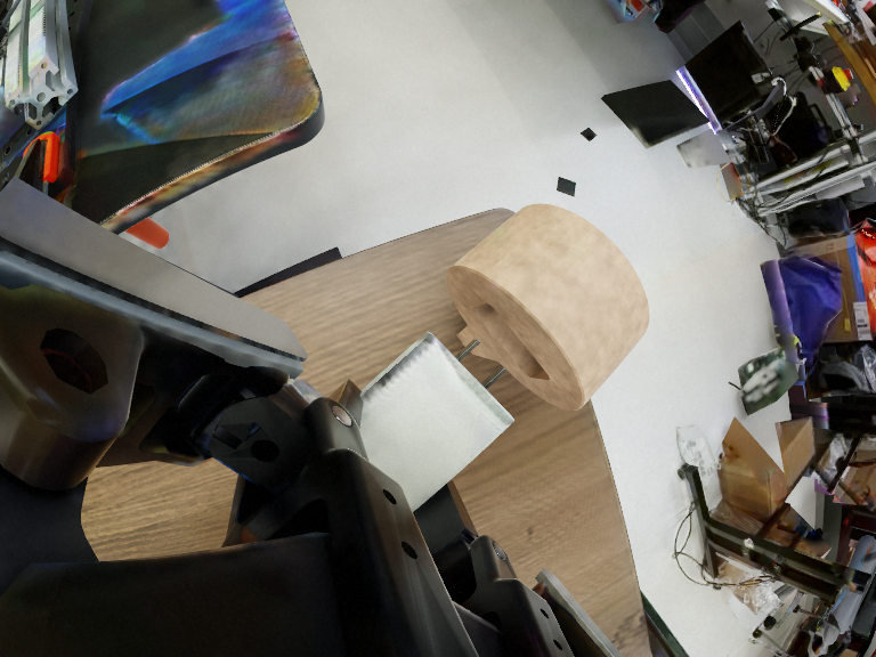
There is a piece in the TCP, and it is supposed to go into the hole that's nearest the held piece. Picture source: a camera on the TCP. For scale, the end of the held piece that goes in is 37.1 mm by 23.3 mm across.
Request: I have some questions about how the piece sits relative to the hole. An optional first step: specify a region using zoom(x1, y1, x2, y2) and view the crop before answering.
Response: zoom(330, 90, 740, 500)
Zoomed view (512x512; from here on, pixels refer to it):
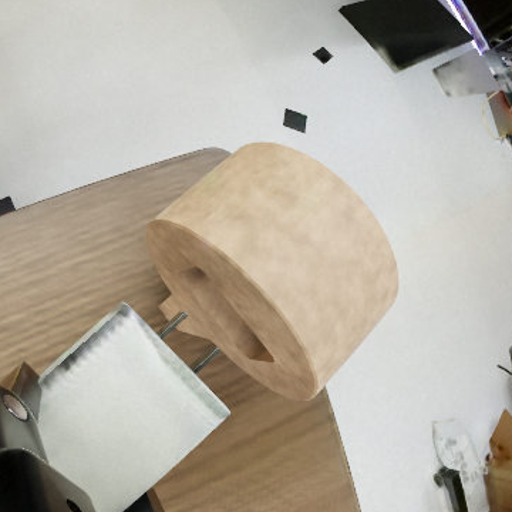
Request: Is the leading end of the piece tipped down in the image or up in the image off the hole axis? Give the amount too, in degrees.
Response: 0 degrees
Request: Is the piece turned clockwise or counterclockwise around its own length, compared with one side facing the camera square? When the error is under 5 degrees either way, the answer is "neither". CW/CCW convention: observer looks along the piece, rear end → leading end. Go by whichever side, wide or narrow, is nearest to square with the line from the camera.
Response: Clockwise
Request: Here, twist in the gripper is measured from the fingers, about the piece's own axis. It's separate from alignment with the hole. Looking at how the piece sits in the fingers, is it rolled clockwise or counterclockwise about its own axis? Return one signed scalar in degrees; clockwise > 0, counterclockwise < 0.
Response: -7
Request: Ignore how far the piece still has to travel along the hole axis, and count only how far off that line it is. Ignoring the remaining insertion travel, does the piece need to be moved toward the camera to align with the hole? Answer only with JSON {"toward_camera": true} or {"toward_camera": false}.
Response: {"toward_camera": false}
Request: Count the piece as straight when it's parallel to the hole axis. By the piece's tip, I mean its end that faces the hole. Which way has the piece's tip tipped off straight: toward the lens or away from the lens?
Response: Toward the lens, by 6°.
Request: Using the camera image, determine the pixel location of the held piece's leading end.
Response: (201, 330)
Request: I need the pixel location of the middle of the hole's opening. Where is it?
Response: (225, 316)
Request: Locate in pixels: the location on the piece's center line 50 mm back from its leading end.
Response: (55, 462)
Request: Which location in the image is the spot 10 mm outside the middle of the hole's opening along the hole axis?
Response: (202, 338)
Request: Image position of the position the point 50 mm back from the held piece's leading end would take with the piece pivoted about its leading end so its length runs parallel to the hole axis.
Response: (52, 465)
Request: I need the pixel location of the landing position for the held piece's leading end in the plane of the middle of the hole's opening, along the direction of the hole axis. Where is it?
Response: (240, 292)
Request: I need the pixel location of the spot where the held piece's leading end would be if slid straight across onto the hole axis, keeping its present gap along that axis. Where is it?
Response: (191, 348)
